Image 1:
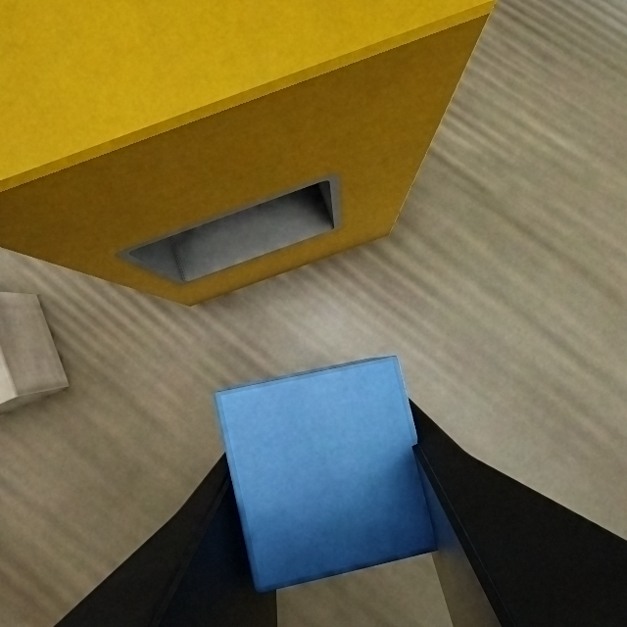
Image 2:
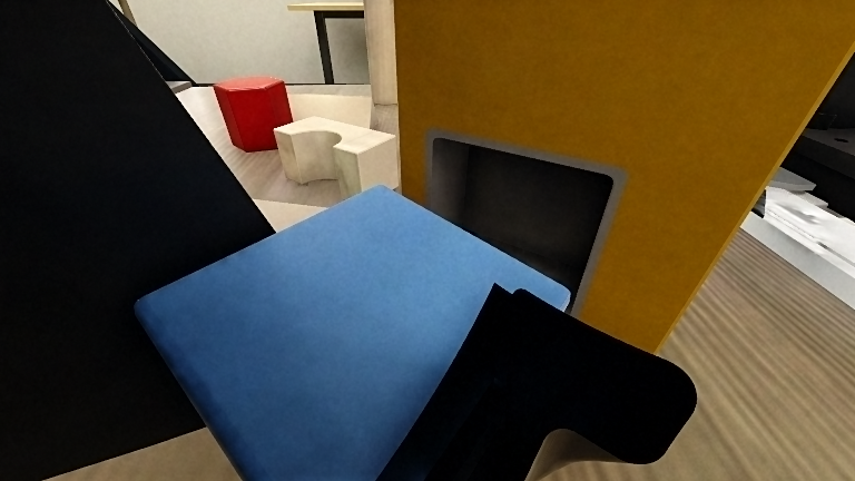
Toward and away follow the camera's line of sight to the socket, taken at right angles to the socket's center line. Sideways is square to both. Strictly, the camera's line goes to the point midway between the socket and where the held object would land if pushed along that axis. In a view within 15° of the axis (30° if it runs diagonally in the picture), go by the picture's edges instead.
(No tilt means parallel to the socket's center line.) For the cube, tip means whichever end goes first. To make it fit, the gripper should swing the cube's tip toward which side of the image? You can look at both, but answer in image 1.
Left

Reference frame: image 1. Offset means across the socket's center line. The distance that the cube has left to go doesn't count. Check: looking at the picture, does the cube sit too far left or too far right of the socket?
Too far right

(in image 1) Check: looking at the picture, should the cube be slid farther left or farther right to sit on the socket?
Farther left

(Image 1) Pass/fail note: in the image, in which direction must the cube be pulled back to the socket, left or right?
Left

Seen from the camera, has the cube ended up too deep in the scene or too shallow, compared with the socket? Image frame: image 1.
Too shallow
